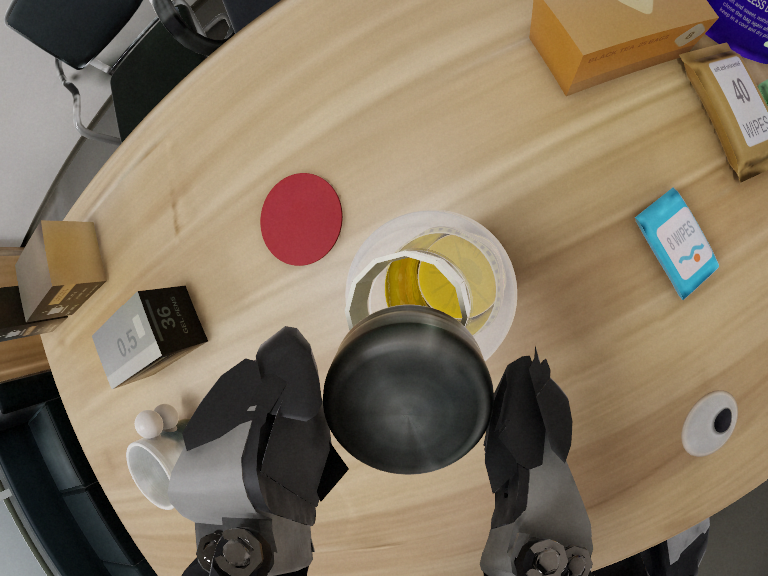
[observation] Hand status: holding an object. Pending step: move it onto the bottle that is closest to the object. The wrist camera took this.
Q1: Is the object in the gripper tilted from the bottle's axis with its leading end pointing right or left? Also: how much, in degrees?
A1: 12° left
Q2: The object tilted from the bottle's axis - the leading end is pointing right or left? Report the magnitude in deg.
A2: 12° left
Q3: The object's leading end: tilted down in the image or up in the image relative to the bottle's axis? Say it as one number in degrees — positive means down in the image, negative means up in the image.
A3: -8
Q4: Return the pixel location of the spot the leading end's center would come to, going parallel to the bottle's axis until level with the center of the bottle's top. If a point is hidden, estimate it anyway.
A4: (413, 370)
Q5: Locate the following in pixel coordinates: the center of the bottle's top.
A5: (403, 314)
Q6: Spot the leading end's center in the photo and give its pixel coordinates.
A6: (409, 376)
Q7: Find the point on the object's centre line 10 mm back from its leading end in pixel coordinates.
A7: (408, 394)
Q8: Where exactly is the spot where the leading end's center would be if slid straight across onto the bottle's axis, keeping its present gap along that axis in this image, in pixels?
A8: (398, 317)
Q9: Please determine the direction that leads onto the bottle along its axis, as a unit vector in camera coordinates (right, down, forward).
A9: [0.28, -0.08, 0.96]
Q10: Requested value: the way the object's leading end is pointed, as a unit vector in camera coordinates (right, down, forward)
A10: [0.07, -0.22, 0.97]
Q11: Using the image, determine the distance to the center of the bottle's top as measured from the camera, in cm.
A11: 10.7 cm
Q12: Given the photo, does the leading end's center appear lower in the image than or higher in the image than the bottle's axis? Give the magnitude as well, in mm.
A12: 16.4 mm lower
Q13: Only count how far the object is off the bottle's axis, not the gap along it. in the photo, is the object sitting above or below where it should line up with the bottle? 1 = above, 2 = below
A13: 2
